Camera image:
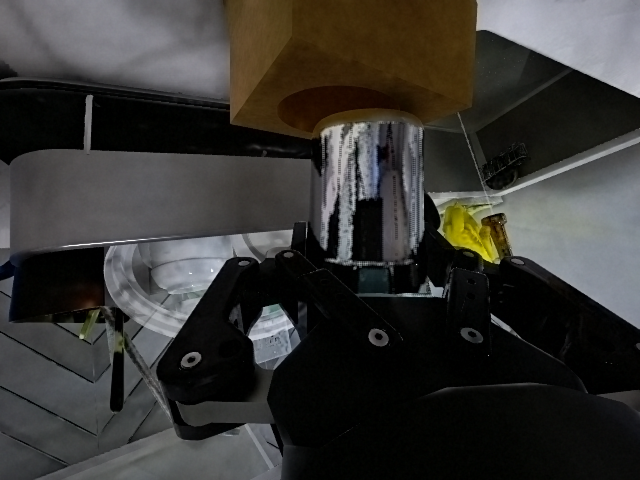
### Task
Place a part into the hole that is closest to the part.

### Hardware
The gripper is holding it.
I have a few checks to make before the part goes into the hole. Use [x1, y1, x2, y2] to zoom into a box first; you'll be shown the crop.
[170, 60, 530, 420]
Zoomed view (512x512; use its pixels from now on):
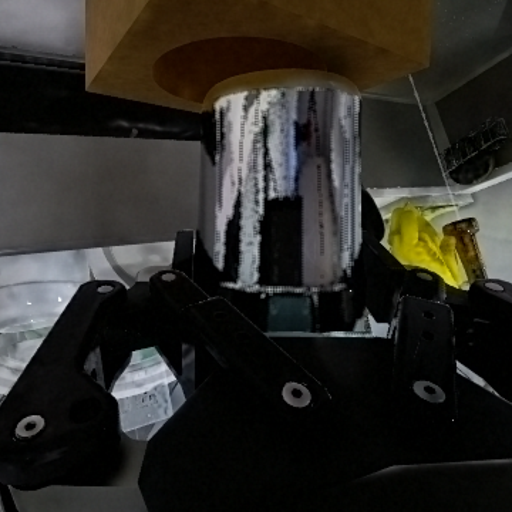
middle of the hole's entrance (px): (238, 79)
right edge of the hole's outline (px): (325, 77)
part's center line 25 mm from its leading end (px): (277, 159)
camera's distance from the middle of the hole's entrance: 16.2 cm
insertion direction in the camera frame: [0.02, -1.00, -0.06]
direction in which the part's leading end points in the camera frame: [0.00, -0.99, -0.13]
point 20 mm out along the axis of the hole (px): (236, 133)
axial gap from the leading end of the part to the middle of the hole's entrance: 5 mm
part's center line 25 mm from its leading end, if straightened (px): (277, 158)
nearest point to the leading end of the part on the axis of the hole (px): (237, 92)
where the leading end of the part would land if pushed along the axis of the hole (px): (279, 77)
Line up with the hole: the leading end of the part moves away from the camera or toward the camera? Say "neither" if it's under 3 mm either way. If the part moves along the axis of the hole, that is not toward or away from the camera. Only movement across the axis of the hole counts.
neither
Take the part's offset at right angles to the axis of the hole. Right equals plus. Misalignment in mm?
16 mm
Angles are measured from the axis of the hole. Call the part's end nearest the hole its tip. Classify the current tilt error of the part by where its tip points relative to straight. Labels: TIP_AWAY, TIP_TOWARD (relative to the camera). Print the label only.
TIP_TOWARD
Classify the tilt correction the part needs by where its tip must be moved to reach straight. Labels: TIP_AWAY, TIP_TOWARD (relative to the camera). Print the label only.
TIP_AWAY
